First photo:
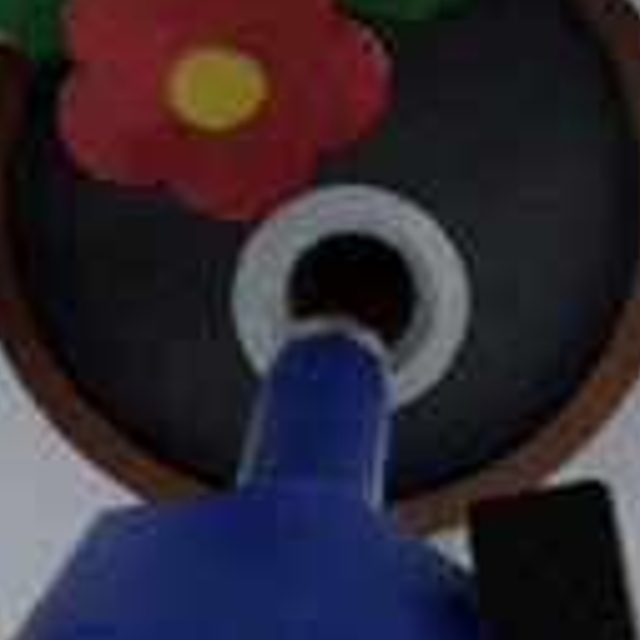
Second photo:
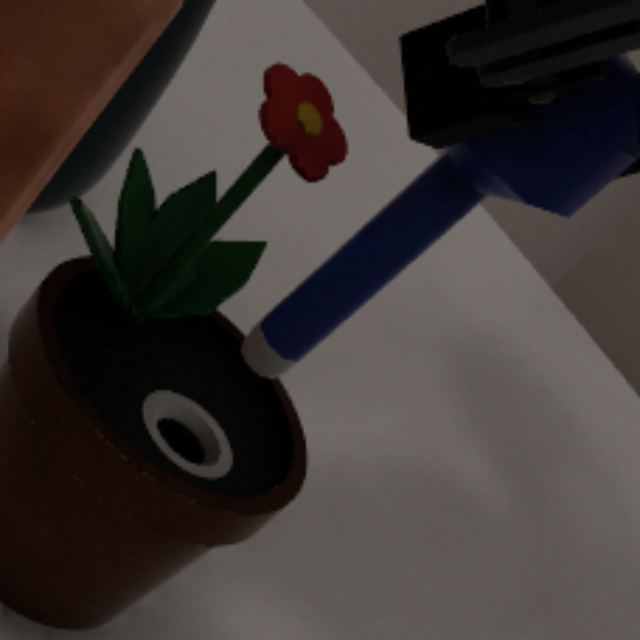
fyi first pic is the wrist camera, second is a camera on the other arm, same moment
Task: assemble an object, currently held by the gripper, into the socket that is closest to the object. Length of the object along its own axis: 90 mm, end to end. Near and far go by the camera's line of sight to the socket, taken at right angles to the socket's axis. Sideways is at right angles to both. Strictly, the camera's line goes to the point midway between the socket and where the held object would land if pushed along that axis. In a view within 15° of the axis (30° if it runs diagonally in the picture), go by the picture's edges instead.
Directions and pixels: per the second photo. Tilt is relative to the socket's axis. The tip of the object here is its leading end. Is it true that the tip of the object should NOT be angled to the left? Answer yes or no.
yes

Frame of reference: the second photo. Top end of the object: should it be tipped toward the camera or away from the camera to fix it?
away

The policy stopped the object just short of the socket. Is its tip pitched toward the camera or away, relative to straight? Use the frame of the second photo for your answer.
Its tip is pitched away from the camera.

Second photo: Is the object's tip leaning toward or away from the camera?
It's leaning away from the camera.
